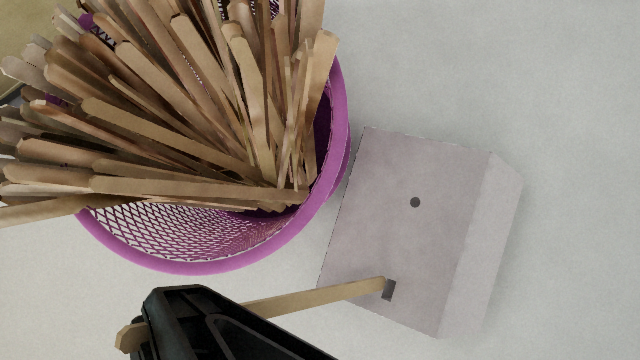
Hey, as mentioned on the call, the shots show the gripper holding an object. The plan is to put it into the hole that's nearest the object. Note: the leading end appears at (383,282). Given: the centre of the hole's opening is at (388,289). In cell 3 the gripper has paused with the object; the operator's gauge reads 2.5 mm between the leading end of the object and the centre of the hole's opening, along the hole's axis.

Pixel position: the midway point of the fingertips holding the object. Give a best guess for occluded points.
(165,317)
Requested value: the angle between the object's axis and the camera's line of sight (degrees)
25 degrees
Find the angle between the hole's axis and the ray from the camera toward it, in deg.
25 degrees
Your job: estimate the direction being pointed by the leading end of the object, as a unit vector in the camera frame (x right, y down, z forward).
[0.51, 0.06, 0.86]
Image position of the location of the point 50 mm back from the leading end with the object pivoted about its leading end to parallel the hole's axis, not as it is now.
(302,276)
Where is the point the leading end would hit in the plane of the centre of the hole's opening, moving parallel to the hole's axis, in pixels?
(386,282)
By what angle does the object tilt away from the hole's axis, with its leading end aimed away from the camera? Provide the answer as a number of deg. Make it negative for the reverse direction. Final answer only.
1
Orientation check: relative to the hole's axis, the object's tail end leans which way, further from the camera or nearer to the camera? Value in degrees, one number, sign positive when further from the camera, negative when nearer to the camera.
-1
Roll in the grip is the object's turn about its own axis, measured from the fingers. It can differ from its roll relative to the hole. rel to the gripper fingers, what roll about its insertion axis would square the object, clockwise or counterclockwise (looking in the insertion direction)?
clockwise
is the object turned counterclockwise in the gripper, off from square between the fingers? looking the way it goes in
yes
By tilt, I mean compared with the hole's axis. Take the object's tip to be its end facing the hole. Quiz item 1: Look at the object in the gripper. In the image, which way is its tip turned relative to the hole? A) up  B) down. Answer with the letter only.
A
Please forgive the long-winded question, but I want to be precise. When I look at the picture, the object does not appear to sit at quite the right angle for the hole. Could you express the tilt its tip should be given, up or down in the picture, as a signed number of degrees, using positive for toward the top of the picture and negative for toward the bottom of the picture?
-7°
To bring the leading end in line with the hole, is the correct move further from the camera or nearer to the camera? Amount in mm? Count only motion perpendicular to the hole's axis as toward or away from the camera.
Nearer, 1 mm
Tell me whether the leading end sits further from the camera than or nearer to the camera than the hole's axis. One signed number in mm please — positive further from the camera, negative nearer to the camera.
1
